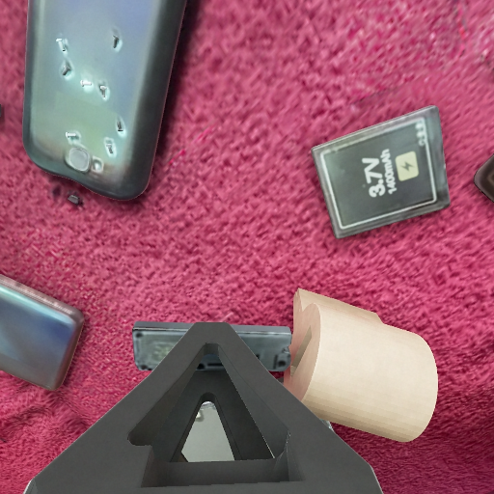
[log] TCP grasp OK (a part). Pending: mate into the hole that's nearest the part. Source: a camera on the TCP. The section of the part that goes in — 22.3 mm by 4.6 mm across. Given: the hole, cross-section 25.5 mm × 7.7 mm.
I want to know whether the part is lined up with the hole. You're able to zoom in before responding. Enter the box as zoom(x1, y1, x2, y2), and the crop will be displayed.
zoom(110, 180, 400, 470)
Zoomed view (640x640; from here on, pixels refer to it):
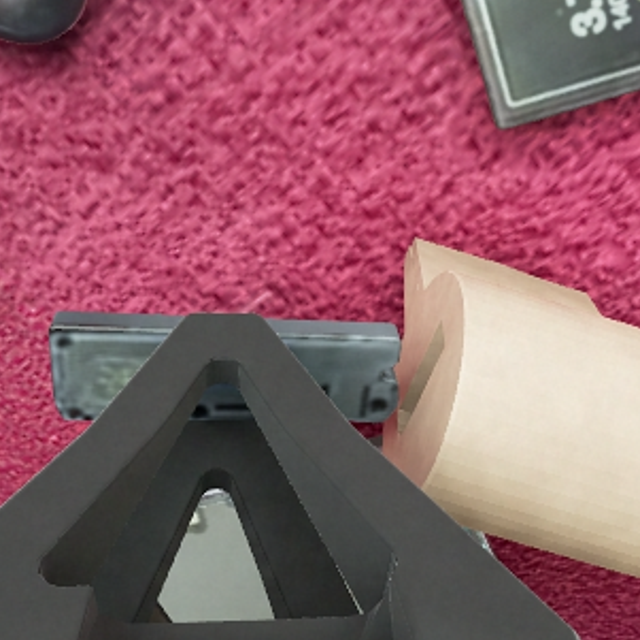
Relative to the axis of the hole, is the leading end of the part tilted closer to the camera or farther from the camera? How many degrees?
0 degrees
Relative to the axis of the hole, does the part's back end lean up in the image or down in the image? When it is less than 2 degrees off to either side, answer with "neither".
Down
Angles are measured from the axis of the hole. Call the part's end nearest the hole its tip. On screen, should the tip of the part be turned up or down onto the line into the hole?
down
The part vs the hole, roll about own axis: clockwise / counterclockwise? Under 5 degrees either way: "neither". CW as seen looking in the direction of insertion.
neither
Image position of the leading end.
(400, 374)
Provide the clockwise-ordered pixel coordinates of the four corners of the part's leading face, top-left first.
(404, 328), (409, 344), (396, 419), (391, 402)
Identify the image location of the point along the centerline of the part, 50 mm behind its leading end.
(141, 370)
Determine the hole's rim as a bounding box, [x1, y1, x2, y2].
[397, 319, 444, 435]
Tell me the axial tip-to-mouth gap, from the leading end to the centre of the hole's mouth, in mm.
4.2 mm
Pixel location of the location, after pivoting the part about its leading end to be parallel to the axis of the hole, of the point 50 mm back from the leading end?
(155, 301)
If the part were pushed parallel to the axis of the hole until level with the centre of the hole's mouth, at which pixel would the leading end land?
(420, 380)
